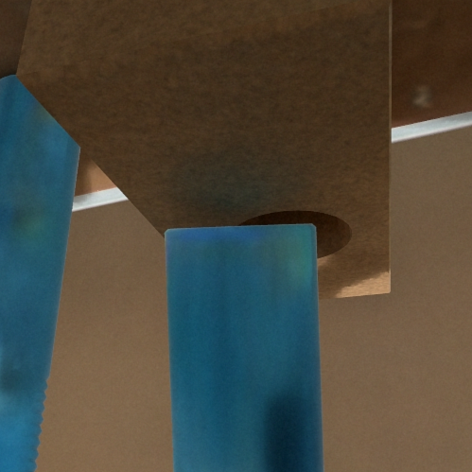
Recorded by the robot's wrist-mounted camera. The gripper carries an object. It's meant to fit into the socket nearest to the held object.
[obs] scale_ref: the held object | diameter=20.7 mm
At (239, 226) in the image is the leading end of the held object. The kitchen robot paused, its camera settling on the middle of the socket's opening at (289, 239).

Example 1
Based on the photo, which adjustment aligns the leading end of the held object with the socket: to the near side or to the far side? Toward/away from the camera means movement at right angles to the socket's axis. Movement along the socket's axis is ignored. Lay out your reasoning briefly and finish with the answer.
Leading end at (239, 226), socket at (289, 239)
Gap along the axis ≈ 6.2 mm
Pushed straight in, it lands at (239, 187)
Its miss has a component of 54.0 px to the near side
Scale that way ≈ 2.92 px/mm
Offset = 54.0 / 2.92 = 18.5 mm
So: far side
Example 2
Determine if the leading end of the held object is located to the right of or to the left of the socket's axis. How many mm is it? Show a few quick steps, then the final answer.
Leading end at (239, 226), socket at (289, 239)
Gap along the axis ≈ 6.2 mm
Pushed straight in, it lands at (239, 187)
Its miss has a component of 47.6 px left
Scale that way ≈ 6.32 px/mm
Offset = 47.6 / 6.32 = 7.5 mm
So: 7.5 mm left
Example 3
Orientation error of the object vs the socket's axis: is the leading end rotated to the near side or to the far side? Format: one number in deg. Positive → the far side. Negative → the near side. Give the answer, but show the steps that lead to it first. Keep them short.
If it were straight, the object would be seen about 64° from end-on
It's seen about 90° from end-on
Its rear end leans 90 - 64 = 26° to the far side, so its leading end points to the near side
So: -26
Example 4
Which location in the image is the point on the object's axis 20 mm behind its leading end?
(245, 370)
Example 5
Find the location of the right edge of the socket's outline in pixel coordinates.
(351, 236)
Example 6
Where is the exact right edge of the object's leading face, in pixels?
(315, 223)
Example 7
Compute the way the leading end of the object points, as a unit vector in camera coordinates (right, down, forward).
[-0.04, -1.00, -0.02]
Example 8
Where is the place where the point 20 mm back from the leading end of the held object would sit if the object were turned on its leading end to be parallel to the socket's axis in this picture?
(242, 373)
